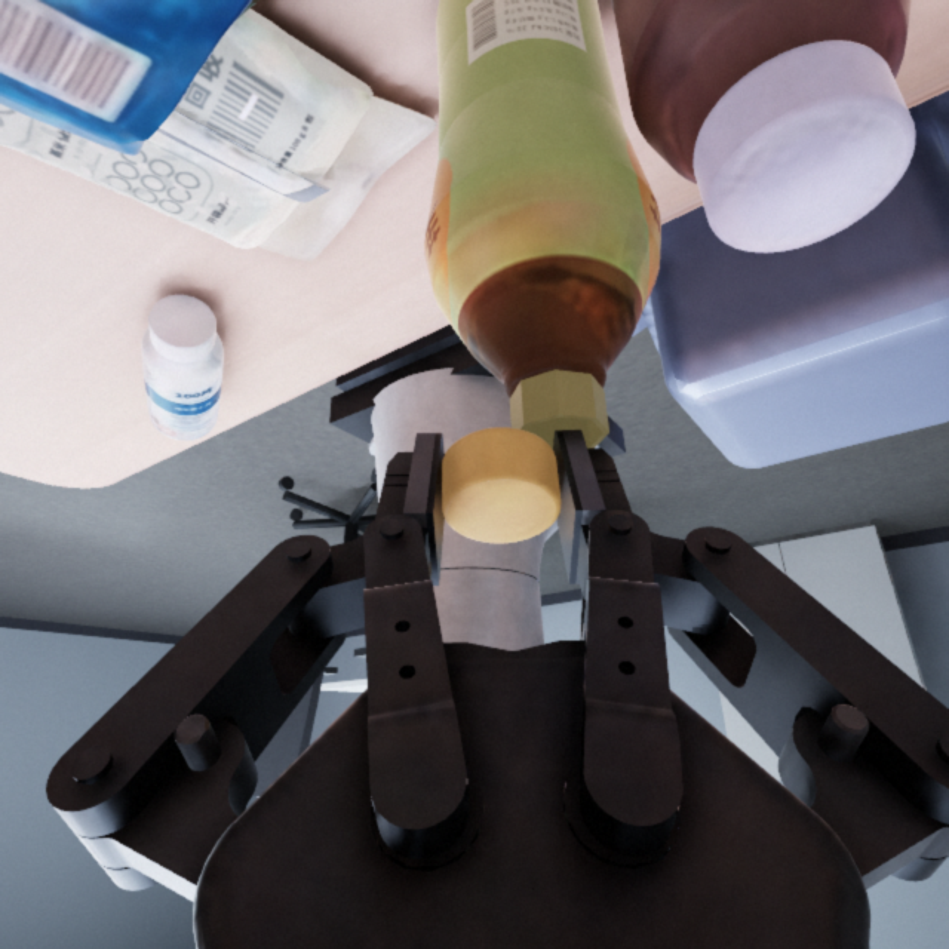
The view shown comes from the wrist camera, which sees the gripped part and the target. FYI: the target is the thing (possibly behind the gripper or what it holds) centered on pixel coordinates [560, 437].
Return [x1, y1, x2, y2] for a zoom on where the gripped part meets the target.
[320, 280, 700, 660]
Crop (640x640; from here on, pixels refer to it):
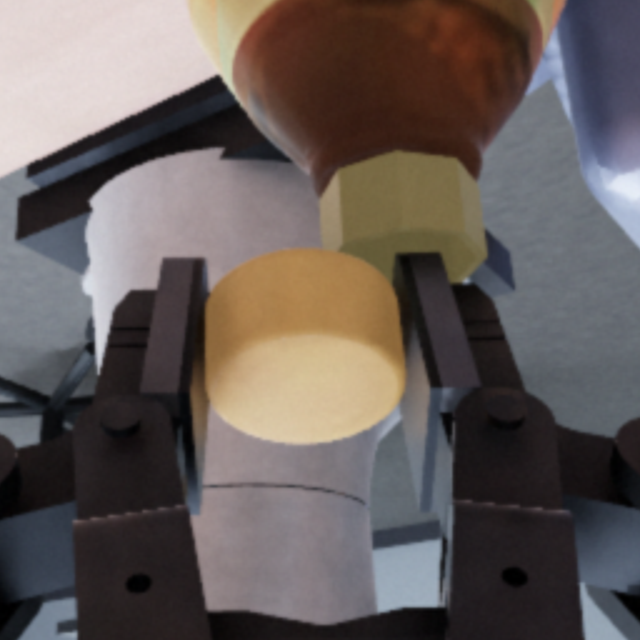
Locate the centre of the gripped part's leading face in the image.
(300, 310)
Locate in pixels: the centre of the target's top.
(404, 264)
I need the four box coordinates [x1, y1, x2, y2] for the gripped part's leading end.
[204, 243, 397, 368]
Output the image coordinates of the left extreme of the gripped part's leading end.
(205, 318)
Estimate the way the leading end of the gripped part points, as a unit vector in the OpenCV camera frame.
[-0.02, -0.78, 0.63]
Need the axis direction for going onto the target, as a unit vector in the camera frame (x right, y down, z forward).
[-0.03, -0.92, 0.39]
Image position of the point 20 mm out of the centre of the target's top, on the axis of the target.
(416, 383)
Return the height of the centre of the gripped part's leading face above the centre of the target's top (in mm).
5 mm
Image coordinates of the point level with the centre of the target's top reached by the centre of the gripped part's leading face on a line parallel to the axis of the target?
(299, 281)
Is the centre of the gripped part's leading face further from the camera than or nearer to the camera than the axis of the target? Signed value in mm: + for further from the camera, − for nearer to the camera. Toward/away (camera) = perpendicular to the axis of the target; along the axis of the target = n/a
+3
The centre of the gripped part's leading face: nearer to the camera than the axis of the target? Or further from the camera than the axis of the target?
further
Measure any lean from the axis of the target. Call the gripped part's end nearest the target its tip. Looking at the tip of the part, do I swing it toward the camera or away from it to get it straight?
Toward
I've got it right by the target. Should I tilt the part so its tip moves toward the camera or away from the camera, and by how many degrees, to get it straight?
Tip toward the camera, 16.1°
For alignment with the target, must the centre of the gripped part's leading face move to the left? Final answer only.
no
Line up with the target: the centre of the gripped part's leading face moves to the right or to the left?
right
